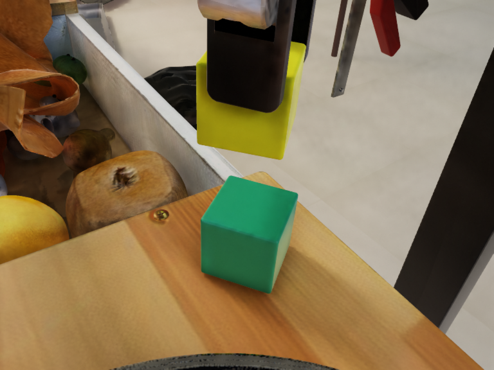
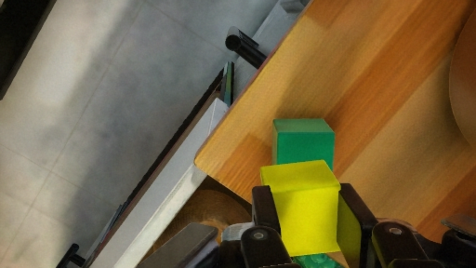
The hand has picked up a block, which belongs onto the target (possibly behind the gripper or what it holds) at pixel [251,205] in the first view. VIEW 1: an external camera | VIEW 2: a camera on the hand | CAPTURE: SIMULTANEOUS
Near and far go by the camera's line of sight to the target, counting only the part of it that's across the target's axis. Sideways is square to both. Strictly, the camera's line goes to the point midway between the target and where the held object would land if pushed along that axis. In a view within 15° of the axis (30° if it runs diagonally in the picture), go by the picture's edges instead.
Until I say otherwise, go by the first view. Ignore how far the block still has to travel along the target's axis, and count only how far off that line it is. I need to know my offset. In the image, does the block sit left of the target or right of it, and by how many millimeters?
Left of it, 3 mm
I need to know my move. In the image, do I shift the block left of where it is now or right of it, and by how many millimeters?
Right of it, 3 mm
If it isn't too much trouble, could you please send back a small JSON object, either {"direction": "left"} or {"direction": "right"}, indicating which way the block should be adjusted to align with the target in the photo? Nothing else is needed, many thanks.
{"direction": "right"}
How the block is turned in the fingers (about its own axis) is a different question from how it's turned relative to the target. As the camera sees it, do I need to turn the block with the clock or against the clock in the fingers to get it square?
with
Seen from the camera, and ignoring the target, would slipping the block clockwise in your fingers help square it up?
Yes
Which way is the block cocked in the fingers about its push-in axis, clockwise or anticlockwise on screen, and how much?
anticlockwise, 5°
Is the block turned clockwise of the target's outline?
No.
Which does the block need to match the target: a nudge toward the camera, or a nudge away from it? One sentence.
It needs a nudge toward the camera.
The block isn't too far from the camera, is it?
Yes, it is.
